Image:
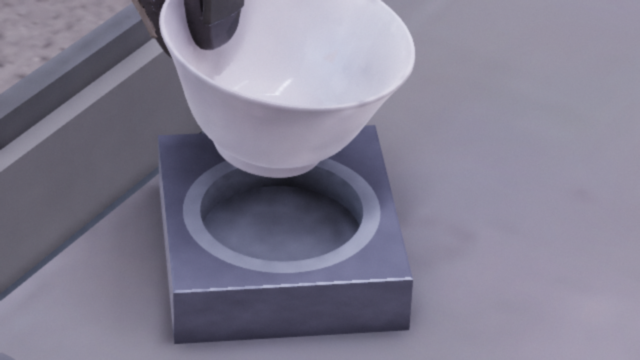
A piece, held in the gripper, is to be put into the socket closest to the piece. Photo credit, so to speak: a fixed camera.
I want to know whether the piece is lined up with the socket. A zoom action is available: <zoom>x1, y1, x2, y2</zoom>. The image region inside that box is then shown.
<zoom>110, 0, 460, 350</zoom>
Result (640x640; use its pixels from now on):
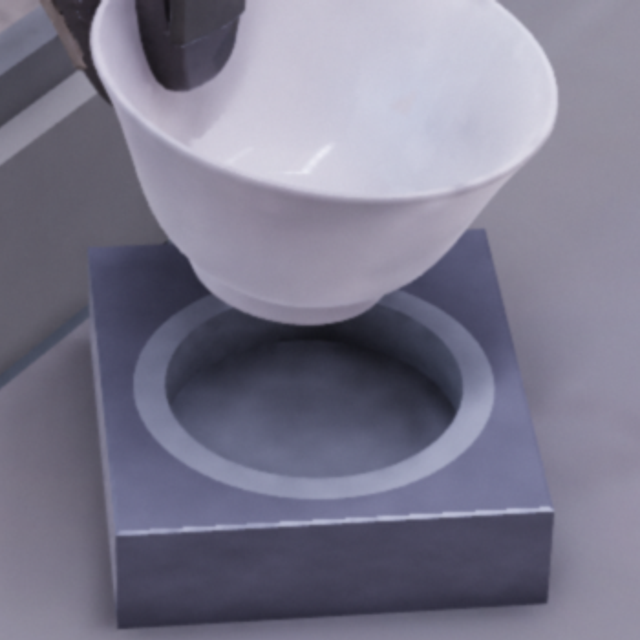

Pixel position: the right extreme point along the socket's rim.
x=463, y=385

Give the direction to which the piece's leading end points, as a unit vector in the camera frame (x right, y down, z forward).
[-0.16, 0.79, 0.59]

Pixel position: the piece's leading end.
x=288, y=263

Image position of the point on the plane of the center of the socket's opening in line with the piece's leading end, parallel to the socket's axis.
x=287, y=357

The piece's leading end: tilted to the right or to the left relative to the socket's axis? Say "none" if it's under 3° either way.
left

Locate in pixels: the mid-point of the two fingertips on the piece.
x=178, y=105

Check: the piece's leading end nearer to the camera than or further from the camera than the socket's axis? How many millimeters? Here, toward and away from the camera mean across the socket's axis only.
further, 12 mm

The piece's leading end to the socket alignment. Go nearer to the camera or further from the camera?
nearer

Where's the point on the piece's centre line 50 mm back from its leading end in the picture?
x=316, y=114

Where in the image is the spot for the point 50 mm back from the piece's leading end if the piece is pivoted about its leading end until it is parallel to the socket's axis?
x=291, y=113

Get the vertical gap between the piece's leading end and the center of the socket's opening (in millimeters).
33 mm

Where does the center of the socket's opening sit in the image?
x=314, y=383
